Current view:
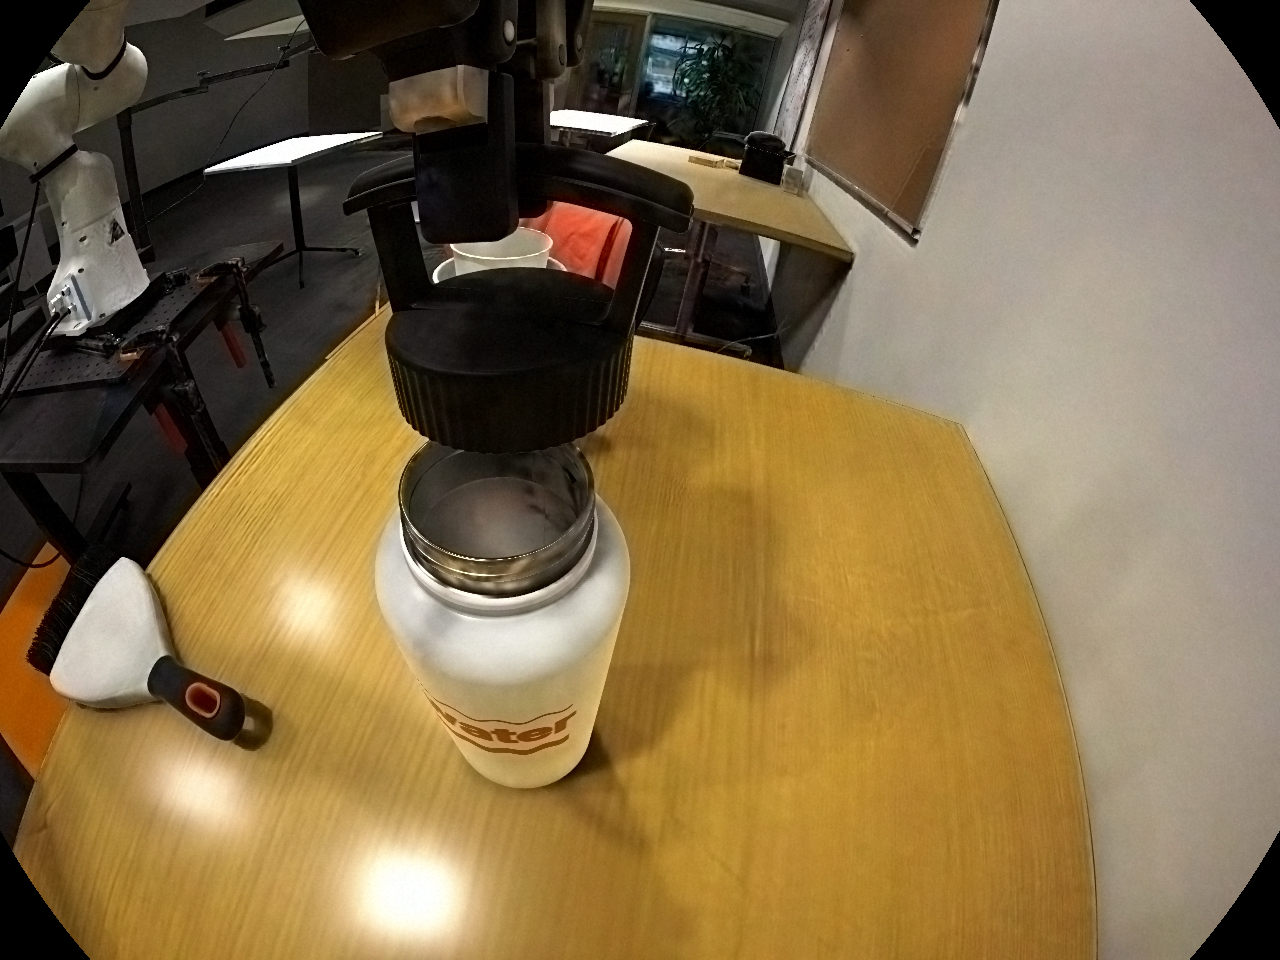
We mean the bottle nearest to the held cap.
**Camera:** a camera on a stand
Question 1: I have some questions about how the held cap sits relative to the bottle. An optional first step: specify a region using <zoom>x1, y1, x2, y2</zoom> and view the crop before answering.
<zoom>280, 120, 860, 700</zoom>
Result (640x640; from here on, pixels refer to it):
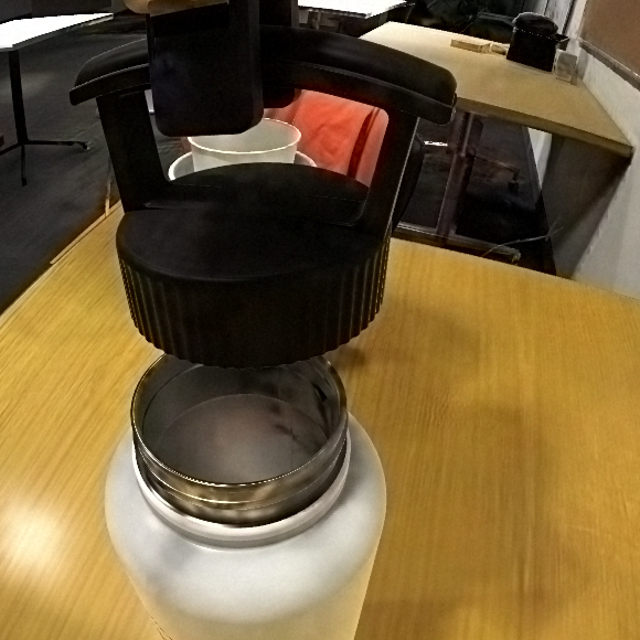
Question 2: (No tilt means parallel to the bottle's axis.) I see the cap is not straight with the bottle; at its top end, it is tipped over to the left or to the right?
It is tipped to the left.
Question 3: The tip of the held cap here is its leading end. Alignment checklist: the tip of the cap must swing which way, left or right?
left
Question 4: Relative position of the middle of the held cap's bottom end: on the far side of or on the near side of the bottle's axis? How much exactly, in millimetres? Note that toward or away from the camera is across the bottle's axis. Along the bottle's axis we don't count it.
20 mm to the far side
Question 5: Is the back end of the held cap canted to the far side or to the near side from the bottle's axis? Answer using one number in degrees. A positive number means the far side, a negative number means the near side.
1
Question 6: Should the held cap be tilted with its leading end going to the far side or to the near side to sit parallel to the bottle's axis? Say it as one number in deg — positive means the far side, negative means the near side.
1
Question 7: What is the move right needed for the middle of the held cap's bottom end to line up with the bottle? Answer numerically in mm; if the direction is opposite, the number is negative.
-6
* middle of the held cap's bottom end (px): x=256, y=287
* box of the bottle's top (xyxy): [130, 327, 347, 489]
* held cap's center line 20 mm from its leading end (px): x=253, y=219
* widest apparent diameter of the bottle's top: 219 px
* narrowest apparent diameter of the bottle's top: 161 px
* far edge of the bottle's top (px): x=236, y=327
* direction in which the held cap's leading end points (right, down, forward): [-0.10, 0.71, 0.69]
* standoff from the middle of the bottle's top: 21 mm
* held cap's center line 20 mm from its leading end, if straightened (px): x=256, y=220
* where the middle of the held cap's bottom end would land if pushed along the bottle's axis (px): x=256, y=346
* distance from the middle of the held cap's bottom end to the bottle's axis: 21 mm
